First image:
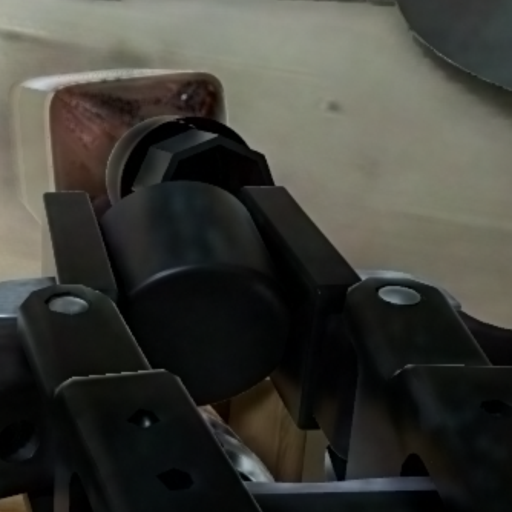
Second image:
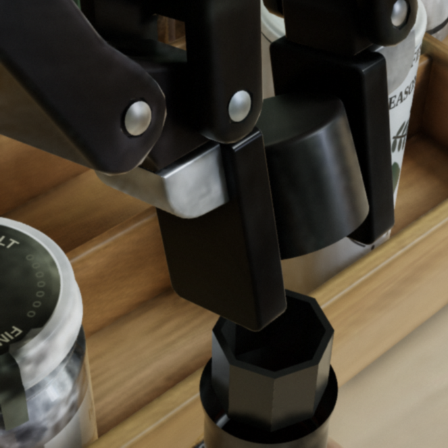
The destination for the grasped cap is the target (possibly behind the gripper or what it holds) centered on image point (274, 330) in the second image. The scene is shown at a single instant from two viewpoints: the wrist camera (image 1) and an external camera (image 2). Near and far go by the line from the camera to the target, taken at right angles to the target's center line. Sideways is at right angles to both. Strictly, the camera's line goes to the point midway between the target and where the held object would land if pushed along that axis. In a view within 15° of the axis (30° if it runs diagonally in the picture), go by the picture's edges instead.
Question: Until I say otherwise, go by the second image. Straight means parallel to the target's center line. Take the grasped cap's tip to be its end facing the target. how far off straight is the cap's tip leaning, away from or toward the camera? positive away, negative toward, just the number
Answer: -20°

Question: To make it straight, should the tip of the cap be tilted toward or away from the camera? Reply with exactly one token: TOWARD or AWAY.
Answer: AWAY

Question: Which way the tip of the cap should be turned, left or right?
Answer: It should be turned to the left.

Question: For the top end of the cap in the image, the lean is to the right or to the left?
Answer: left

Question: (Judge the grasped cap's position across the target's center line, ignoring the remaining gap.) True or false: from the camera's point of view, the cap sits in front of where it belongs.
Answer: False

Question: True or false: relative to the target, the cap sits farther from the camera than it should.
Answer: True

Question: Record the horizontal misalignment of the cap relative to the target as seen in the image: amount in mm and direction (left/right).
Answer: 3 mm right
